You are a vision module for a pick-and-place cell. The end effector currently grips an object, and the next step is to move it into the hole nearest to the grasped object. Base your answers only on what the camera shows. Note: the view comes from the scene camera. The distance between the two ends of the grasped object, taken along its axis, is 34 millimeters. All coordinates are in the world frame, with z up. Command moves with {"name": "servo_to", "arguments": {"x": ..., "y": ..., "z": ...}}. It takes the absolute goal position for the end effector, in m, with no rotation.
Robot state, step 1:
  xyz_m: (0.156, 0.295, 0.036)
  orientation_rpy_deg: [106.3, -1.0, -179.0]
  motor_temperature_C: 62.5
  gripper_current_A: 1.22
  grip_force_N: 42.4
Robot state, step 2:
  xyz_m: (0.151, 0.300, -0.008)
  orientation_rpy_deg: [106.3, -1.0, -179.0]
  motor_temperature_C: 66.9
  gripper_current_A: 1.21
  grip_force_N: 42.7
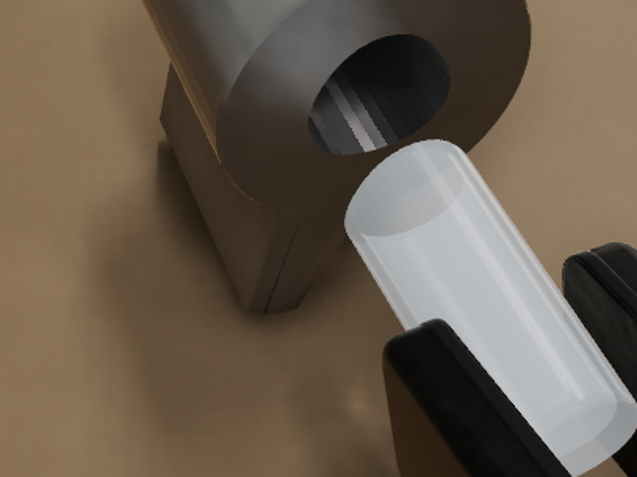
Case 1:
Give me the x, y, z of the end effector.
(0.151, 0.300, -0.008)
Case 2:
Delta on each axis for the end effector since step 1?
(-0.005, 0.005, -0.044)
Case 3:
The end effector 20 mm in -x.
{"name": "servo_to", "arguments": {"x": 0.131, "y": 0.300, "z": -0.008}}
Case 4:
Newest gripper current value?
1.21 A
